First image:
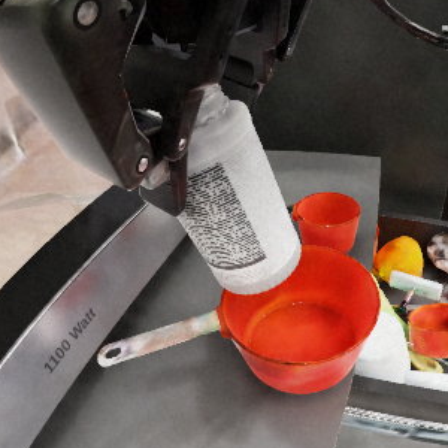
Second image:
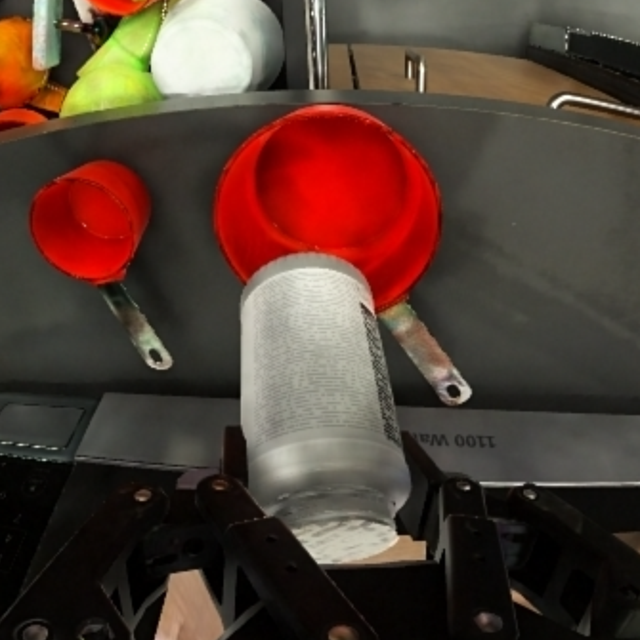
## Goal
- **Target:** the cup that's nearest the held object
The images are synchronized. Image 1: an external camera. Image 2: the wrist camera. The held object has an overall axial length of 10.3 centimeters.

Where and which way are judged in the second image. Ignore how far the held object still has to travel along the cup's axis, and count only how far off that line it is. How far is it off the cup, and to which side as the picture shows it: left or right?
5.8 mm to the left
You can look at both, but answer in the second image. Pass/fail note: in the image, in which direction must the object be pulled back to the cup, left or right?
Right
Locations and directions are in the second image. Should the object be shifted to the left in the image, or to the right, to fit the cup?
It should be shifted to the right.
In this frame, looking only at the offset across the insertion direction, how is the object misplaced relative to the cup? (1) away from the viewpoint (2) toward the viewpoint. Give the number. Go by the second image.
1
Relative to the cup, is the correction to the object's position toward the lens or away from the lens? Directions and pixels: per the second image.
Toward the lens
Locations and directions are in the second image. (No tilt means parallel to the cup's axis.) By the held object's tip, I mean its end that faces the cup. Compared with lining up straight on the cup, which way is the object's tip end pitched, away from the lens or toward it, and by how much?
Toward the lens, 9.7°
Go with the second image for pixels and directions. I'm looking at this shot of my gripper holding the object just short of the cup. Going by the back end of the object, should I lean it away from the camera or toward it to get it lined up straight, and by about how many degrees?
Toward the camera, 9.7°
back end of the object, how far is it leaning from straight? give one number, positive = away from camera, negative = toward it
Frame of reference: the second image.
+9.7°
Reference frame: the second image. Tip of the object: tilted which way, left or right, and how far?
9.2° to the left
